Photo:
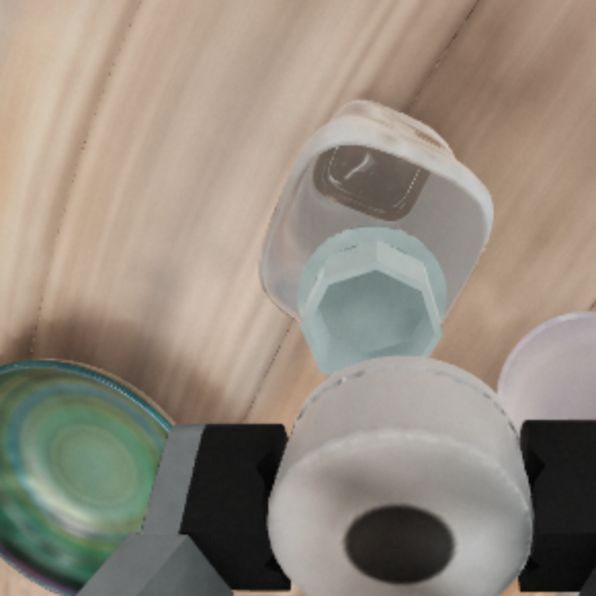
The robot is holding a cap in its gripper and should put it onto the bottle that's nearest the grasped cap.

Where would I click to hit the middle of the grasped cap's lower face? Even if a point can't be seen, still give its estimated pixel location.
[404, 457]
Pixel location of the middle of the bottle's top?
[371, 329]
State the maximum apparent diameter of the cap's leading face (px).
229
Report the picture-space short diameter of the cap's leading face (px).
185
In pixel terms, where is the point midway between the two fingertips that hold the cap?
[403, 439]
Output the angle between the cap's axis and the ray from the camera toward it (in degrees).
36.3
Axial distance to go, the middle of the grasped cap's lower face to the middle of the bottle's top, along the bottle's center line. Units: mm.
34.4 mm
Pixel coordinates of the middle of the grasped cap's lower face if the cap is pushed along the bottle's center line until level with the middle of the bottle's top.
[396, 345]
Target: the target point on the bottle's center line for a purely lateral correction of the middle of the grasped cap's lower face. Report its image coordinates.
[370, 437]
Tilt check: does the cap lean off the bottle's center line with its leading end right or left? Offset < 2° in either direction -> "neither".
Right
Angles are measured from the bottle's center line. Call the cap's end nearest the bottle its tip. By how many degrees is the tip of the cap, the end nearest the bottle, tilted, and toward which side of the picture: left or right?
4.3° to the right
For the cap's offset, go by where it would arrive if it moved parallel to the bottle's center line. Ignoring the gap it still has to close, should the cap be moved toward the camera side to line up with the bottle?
Yes
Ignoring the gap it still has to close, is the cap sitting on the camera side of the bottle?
No
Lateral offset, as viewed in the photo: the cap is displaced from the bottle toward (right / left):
Right
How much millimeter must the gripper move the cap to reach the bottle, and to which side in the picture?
4.6 mm to the left
